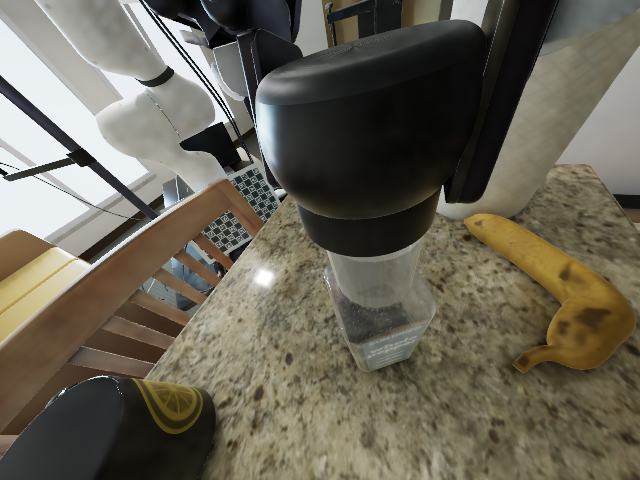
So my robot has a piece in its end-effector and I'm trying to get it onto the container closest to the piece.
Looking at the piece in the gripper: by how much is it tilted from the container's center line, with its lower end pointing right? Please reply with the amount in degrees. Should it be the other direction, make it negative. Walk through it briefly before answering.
Lower end at [363, 206]
30 mm back along its center line: [358, 117]
If it were straight, that would be at [356, 117]
The difference has a component of 2.0 px right
At about 3.95 px/mm, that's 2.0 / 3.95 = 0.5 mm
Its upper end leans asin(0.5 / 30) = 1° that way, so its lower end points left
Answer: -1
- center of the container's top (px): [369, 220]
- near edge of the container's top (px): [372, 262]
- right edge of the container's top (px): [425, 215]
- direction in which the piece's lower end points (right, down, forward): [0.21, 0.65, 0.73]
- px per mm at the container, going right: 2.5
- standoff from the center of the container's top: 9.1 mm
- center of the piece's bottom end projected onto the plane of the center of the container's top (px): [364, 223]
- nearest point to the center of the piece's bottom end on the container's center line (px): [368, 202]
